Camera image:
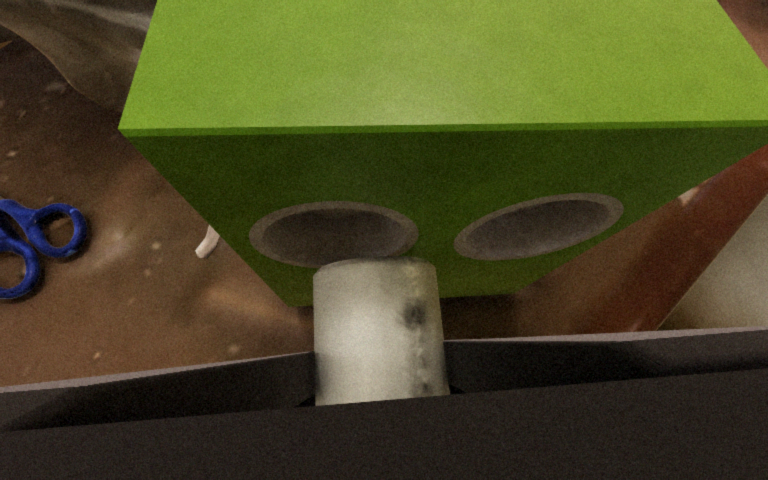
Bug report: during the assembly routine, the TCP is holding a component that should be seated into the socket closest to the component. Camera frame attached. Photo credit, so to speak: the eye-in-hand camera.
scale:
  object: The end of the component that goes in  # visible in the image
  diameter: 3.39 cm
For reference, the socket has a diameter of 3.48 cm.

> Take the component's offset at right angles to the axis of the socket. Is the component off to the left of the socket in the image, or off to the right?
It's off to the right.

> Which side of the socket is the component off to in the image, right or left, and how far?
Right, 10 mm

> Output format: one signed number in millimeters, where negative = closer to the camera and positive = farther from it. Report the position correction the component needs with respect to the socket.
-13

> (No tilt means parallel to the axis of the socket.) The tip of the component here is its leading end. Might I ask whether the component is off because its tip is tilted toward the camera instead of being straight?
Yes

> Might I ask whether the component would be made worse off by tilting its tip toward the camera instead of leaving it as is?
Yes

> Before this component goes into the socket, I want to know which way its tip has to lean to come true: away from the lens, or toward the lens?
Away from the lens
